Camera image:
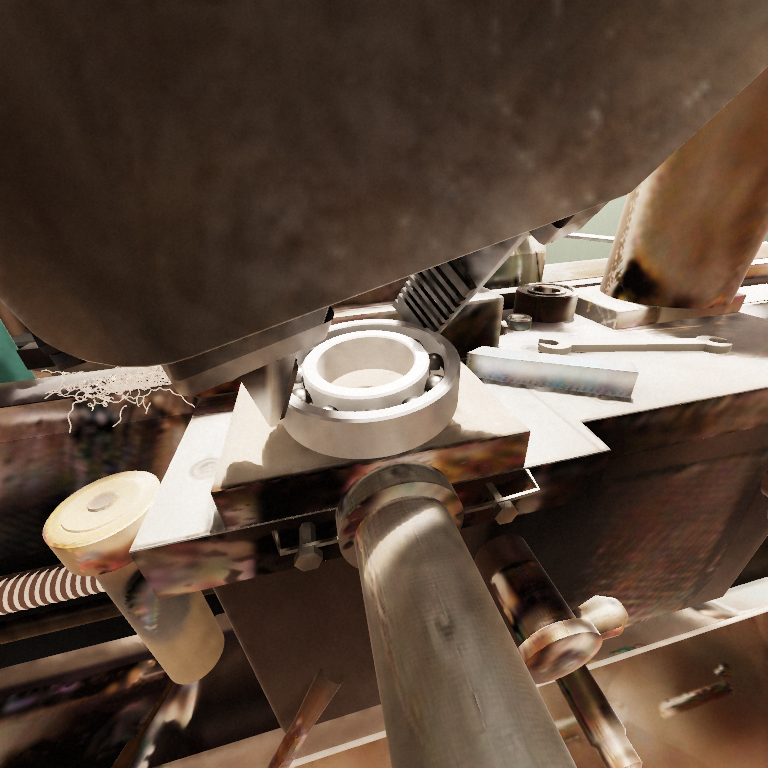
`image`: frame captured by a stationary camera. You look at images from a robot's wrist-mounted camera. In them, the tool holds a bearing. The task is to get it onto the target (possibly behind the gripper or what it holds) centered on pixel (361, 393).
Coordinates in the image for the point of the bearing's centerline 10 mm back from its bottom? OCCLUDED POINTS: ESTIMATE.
[366, 374]
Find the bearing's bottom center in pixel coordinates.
[369, 394]
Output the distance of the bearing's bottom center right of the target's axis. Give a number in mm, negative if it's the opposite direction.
3.2
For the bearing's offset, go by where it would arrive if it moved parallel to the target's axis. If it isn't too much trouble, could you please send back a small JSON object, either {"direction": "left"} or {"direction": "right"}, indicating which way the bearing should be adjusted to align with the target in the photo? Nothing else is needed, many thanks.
{"direction": "left"}
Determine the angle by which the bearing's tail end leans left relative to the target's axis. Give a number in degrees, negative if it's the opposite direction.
1
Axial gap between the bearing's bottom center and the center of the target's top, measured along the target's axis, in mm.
12.5 mm
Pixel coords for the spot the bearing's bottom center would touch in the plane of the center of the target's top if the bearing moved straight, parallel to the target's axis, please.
[371, 420]
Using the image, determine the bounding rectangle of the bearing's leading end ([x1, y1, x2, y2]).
[280, 350, 457, 460]
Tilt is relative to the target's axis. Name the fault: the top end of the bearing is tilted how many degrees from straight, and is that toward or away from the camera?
6 degrees toward the camera
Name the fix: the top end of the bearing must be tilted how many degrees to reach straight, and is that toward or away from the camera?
6 degrees away from the camera
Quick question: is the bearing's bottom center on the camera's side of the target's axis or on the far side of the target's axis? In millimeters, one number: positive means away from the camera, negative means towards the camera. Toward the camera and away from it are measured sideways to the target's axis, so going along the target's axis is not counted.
-22.7
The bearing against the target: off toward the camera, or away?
toward the camera
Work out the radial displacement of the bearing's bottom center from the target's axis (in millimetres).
22.9
